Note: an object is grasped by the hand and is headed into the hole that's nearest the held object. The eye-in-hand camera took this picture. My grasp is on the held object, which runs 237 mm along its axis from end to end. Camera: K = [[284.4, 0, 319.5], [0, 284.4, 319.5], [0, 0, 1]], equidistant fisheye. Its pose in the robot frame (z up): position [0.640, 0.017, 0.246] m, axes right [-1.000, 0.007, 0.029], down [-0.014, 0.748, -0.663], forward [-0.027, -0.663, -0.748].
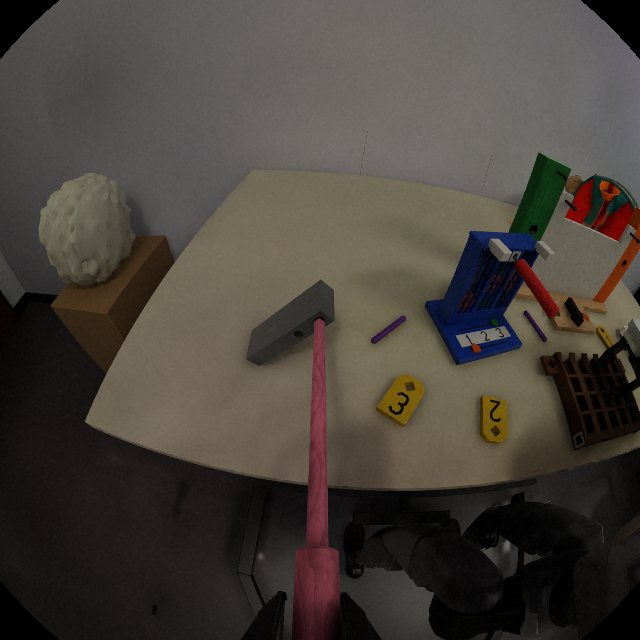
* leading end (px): (319, 320)
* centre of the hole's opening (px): (319, 320)
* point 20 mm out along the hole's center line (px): (319, 337)
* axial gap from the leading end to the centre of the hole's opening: 1 mm
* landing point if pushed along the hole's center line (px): (319, 319)
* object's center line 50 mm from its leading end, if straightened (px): (318, 366)
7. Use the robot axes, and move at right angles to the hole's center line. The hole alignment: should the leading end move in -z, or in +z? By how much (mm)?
-z, 2 mm
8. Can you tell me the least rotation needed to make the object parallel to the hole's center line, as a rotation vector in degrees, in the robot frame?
[-20, 0, 0]
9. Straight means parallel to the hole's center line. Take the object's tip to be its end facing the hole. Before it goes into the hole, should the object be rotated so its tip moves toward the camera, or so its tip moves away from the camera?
It should be rotated so its tip moves toward the camera.
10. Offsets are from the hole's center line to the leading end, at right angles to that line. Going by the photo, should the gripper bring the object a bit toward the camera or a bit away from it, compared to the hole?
A bit away from the camera, 2 mm.
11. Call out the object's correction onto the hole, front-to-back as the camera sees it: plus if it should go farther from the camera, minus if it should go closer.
+2 mm
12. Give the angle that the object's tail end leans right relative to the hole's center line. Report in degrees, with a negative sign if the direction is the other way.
0
